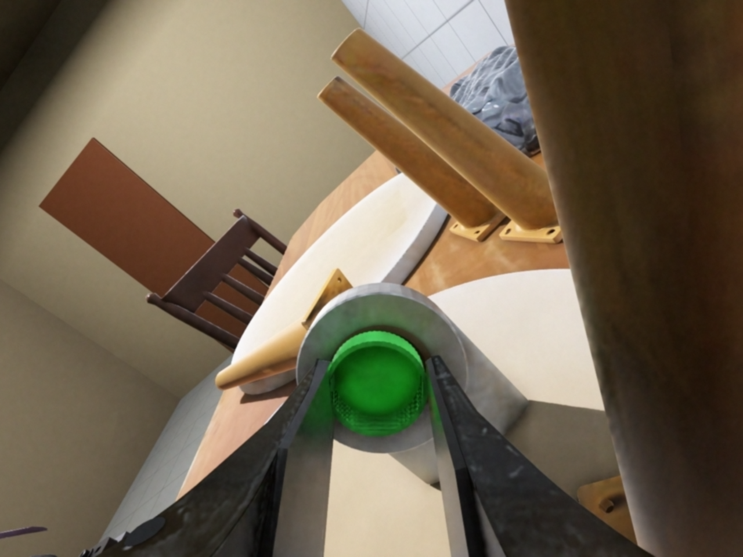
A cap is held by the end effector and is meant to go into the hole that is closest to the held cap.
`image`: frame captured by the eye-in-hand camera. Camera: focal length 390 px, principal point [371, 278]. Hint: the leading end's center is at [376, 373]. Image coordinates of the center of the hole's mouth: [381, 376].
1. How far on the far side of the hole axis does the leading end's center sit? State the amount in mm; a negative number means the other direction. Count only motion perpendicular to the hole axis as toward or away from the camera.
-3
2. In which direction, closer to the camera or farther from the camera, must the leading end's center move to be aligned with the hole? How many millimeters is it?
3 mm farther
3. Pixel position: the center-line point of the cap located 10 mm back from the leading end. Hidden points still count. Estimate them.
[376, 387]
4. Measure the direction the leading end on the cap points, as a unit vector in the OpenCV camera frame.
[0.02, -0.20, 0.98]
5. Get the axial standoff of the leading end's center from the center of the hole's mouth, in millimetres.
3
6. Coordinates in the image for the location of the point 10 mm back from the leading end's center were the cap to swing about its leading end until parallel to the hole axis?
[376, 386]
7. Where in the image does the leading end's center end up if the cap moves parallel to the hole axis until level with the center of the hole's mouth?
[377, 370]
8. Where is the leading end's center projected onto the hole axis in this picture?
[381, 380]
